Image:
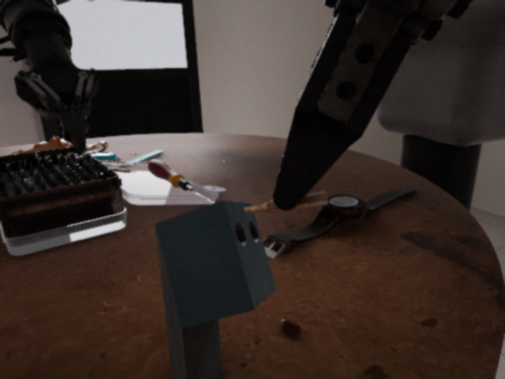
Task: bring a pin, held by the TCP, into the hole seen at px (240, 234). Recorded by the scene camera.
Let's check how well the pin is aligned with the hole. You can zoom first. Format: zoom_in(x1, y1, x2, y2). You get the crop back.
zoom_in(180, 160, 320, 300)
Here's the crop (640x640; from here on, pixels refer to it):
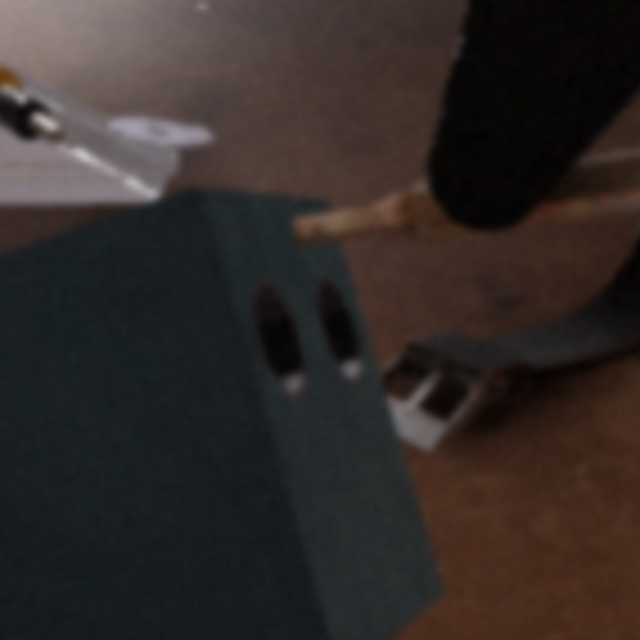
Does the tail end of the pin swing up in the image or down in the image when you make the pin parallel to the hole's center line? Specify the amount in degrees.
up, 9°
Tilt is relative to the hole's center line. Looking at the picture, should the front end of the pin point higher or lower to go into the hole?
lower
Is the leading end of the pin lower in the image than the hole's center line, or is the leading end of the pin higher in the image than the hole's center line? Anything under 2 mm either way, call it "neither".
higher
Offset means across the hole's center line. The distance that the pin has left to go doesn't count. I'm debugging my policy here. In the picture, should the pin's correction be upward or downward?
Downward
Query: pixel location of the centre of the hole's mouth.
(280, 339)
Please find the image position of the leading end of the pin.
(296, 233)
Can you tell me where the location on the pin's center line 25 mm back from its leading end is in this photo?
(622, 180)
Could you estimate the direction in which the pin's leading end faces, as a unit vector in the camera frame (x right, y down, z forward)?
[-0.96, 0.17, 0.20]
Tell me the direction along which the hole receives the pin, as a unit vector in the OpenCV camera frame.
[-0.91, 0.32, 0.26]
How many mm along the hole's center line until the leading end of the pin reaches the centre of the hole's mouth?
4.6 mm
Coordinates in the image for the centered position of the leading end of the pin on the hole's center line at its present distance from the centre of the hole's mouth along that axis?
(333, 322)
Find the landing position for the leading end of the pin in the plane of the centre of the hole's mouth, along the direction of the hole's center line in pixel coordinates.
(243, 251)
